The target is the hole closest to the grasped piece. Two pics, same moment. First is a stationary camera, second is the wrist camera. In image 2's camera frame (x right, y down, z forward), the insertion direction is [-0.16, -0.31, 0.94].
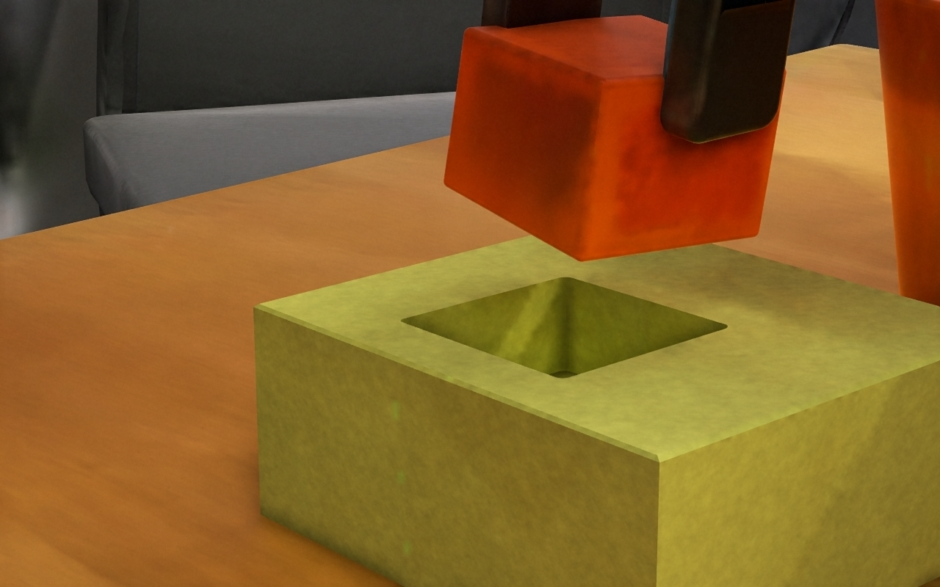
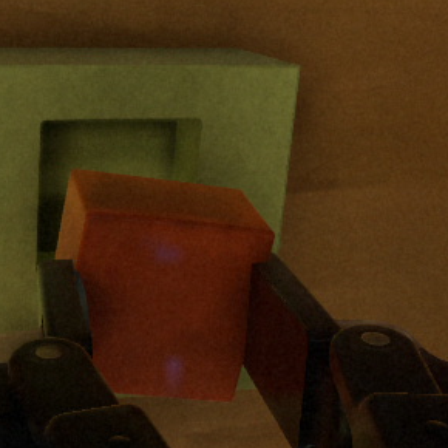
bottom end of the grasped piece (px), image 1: (598, 212)
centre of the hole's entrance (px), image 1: (563, 323)
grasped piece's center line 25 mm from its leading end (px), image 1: (619, 61)
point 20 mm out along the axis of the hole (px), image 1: (565, 202)
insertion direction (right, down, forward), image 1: [0.00, 0.95, 0.30]
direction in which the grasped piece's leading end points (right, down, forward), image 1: [-0.11, 0.93, 0.36]
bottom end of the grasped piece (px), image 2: (140, 256)
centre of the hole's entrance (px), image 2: (118, 198)
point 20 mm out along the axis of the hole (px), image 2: (142, 224)
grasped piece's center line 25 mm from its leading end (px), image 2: (161, 305)
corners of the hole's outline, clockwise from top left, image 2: (39, 119), (202, 117), (189, 270), (35, 276)
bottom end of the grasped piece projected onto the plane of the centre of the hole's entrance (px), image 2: (120, 233)
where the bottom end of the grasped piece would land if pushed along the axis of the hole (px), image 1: (597, 310)

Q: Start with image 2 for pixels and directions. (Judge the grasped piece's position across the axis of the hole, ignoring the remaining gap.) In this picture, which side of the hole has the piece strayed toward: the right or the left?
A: It has strayed toward the right.

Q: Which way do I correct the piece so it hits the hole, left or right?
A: left

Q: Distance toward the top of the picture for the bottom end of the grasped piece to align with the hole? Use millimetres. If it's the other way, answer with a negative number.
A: 8.6

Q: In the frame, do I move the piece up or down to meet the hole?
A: up

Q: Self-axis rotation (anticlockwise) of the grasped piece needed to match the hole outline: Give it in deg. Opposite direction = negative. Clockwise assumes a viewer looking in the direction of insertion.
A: 6.9

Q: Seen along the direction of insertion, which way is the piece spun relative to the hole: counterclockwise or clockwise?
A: It's spun clockwise.

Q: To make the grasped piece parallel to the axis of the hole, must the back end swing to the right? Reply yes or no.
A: yes

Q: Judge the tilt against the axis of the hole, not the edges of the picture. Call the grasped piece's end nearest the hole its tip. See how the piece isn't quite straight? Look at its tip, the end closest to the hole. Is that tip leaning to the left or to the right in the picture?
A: Right

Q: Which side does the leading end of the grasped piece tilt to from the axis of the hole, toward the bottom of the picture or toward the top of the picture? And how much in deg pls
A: up, 2.0°

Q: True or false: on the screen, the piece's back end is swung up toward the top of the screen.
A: False

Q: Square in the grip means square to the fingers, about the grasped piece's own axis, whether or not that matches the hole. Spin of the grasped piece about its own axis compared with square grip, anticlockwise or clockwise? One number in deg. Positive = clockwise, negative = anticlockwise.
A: 9.6
